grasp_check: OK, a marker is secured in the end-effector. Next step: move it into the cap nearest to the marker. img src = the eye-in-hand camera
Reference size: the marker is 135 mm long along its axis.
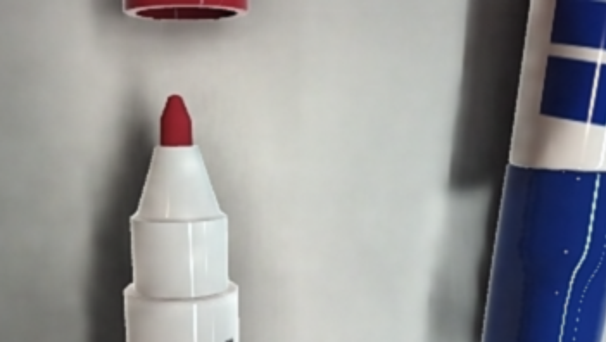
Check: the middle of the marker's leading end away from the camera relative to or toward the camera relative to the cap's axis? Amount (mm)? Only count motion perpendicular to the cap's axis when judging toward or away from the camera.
toward, 3.4 mm

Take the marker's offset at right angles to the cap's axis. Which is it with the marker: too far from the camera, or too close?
Too close to the camera, 3.4 mm.

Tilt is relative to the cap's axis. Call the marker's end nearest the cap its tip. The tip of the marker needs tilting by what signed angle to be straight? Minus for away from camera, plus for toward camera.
+3°

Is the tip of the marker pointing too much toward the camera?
No

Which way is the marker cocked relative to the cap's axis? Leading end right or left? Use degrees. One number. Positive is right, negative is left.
0
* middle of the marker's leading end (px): (174, 94)
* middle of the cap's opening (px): (186, 13)
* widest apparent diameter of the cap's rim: 102 px
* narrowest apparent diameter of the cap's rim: 13 px
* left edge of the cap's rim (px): (135, 13)
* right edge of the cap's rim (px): (237, 13)
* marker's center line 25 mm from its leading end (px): (181, 297)
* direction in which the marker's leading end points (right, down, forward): [-0.01, -0.96, -0.27]
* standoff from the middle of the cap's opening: 9.2 mm
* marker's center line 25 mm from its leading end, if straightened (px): (182, 295)
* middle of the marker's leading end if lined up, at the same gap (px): (189, 94)
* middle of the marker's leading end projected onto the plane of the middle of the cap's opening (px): (171, 9)
